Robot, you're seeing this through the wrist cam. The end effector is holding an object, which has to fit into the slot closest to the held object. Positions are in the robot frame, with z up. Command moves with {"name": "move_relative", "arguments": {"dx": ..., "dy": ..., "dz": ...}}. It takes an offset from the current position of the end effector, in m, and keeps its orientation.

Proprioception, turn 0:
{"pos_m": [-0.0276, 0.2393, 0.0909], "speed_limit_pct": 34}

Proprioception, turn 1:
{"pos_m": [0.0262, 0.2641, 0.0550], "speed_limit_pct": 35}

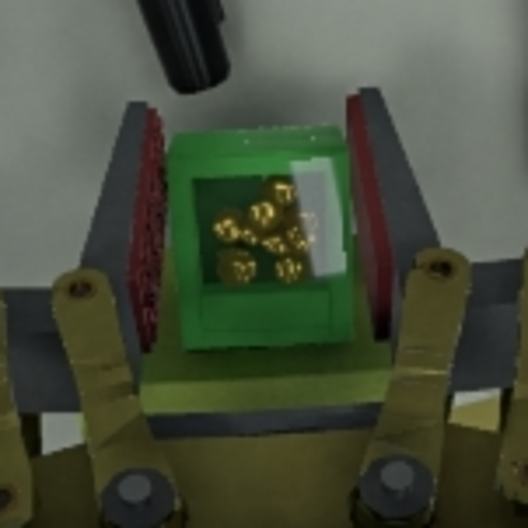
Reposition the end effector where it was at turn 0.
{"name": "move_relative", "arguments": {"dx": -0.0538, "dy": -0.0248, "dz": 0.0359}}

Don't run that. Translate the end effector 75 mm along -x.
{"name": "move_relative", "arguments": {"dx": -0.0750, "dy": 0.0000, "dz": 0.0000}}
